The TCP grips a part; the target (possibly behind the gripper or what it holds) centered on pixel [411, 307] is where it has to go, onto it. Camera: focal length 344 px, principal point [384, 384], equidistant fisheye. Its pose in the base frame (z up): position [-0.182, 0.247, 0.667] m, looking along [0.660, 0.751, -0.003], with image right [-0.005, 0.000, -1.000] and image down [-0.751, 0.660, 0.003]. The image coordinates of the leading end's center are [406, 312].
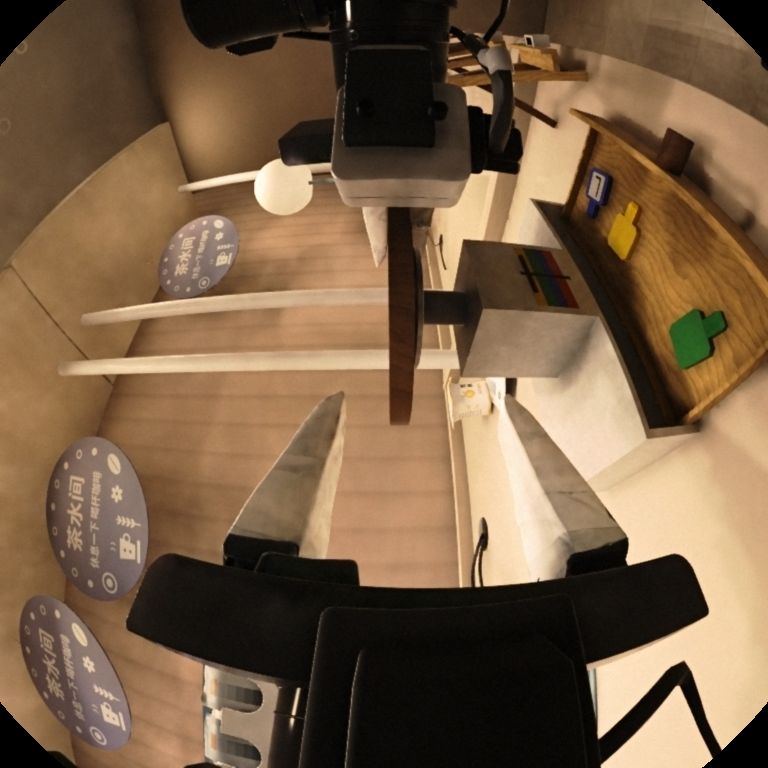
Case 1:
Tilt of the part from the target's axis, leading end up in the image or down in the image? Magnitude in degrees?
0°
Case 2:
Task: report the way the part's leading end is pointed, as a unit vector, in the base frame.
[-0.01, -0.02, -1.00]
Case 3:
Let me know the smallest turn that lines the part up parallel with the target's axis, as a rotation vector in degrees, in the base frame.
[1, -1, 0]
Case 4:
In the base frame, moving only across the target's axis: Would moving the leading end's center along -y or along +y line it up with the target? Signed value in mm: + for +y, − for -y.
0.7
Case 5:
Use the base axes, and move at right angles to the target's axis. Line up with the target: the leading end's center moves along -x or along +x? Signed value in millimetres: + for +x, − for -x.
6.8
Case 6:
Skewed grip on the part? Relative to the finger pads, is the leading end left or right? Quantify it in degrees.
Right, 88°
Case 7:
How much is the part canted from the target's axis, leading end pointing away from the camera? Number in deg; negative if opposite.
-1
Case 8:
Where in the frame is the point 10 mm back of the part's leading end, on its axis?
[390, 312]
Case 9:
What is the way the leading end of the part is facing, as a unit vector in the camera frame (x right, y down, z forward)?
[1.00, -0.01, -0.02]
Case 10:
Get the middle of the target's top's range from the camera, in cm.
21.7 cm
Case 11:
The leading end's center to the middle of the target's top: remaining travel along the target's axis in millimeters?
3.6 mm
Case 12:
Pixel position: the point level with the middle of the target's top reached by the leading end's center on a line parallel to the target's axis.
[412, 312]
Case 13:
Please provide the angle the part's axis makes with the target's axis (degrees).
1°
